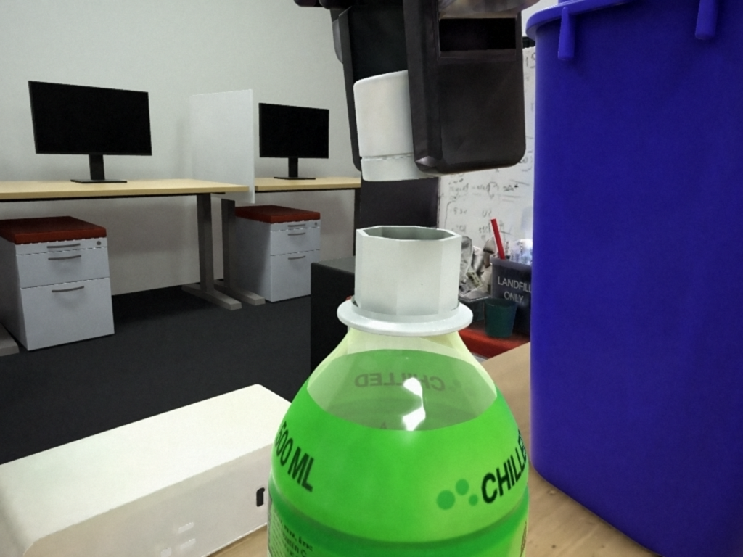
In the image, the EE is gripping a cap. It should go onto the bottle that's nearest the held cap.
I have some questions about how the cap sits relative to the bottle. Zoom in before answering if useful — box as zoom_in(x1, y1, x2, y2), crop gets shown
zoom_in(300, 40, 570, 310)
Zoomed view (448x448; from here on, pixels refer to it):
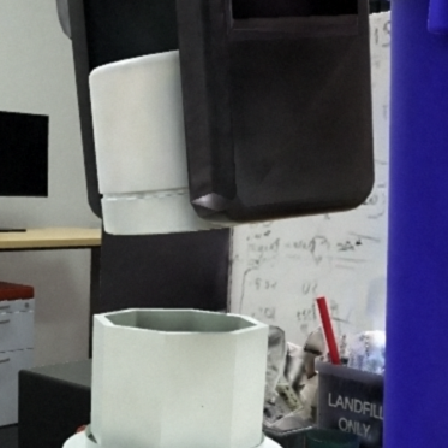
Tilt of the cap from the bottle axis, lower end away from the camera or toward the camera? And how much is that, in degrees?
away, 2 degrees
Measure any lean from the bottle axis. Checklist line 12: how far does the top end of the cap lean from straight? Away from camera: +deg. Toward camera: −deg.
-2°
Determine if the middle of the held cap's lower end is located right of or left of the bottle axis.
right
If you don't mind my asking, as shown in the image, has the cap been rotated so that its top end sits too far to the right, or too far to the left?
Its top end sits 8° too far to the left.
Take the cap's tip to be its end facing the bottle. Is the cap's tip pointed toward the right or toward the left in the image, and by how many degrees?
Toward the right, 8°
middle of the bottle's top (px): [179, 320]
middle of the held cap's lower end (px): [213, 220]
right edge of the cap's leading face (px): [326, 208]
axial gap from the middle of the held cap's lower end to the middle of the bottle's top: 13.9 mm
